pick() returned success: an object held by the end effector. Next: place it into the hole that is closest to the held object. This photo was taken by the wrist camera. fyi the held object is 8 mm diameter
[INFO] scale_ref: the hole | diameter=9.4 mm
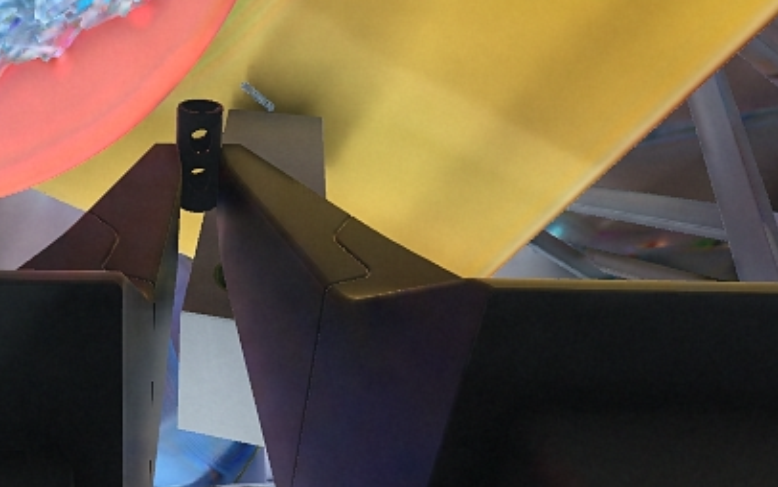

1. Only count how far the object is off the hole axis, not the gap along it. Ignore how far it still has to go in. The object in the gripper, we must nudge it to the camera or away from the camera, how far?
Away from the camera, 4.6 mm.
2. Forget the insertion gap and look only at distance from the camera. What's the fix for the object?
Move it away from the camera.
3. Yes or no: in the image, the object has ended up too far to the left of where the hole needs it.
Yes
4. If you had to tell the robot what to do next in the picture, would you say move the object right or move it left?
I'd say move it right.
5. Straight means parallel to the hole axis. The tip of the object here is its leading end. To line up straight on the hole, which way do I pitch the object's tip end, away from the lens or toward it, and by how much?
Away from the lens, 9°
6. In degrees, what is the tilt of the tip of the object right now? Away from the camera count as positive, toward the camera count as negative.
-9°
